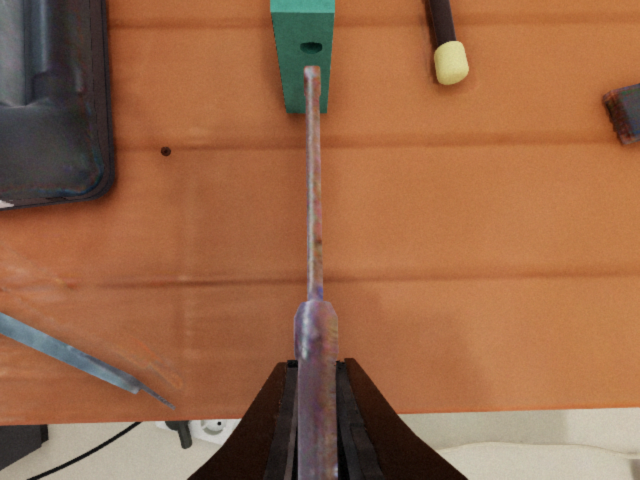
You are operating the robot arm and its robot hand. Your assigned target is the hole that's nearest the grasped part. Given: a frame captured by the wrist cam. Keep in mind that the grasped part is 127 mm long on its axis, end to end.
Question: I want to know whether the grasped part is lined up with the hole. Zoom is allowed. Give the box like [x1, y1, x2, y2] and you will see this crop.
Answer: [220, 0, 390, 170]
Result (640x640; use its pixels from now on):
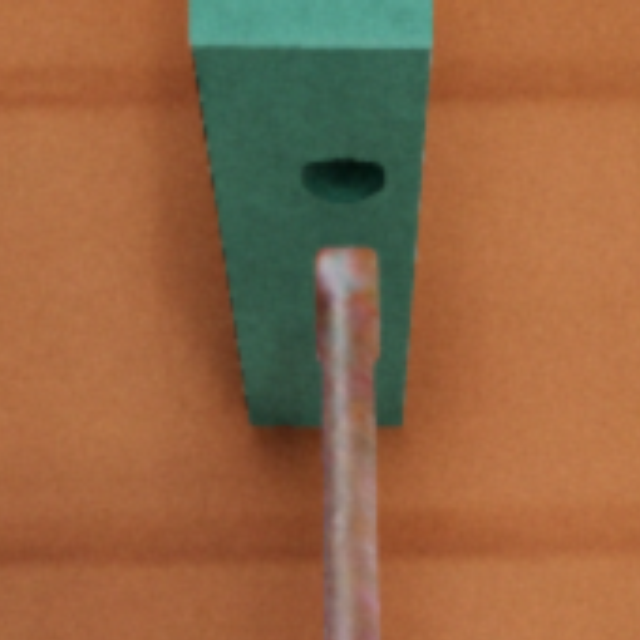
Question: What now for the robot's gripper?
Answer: Tilt the grasped part's back end 6.7 degrees further from the camera, pivoting on its leading end. Move the grasped part 1.5 mm further from the camera. Then guide it straight in.
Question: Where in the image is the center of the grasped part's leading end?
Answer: (346, 254)
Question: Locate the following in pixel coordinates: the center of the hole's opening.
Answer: (343, 182)
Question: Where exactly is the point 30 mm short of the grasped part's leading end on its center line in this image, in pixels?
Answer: (351, 582)
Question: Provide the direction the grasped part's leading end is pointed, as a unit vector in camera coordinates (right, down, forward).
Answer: [-0.02, -0.97, 0.24]
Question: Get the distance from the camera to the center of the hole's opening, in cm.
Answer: 13.3 cm
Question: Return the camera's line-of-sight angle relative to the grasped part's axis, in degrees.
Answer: 50.7 degrees
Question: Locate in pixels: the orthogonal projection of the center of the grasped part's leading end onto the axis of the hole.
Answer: (343, 265)
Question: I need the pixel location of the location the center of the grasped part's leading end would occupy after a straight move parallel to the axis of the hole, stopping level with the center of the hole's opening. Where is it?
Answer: (346, 170)
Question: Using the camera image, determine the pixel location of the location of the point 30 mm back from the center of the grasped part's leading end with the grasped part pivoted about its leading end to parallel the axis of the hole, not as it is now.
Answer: (347, 600)
